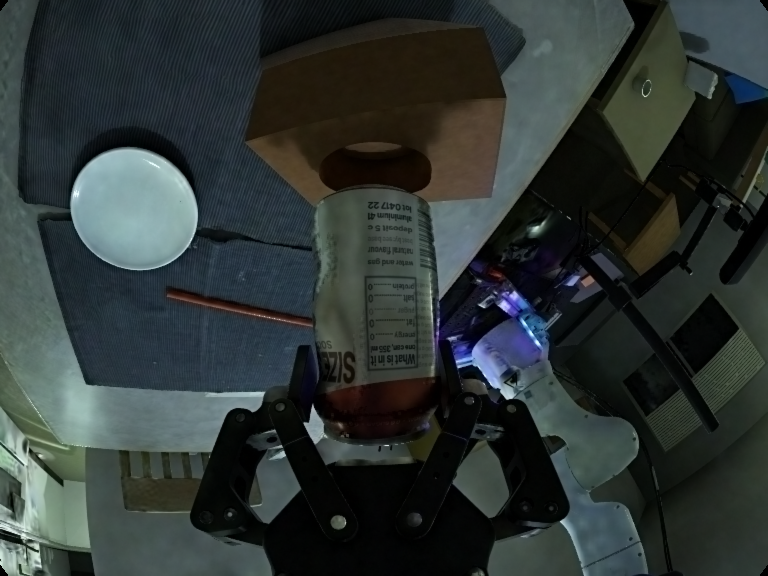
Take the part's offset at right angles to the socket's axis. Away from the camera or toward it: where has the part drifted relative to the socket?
Toward it
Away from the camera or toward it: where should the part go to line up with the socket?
Away from it
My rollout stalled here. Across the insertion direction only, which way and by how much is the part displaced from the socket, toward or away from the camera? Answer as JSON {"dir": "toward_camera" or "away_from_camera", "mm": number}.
{"dir": "toward_camera", "mm": 7}
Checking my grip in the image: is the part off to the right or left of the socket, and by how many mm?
Left, 1 mm
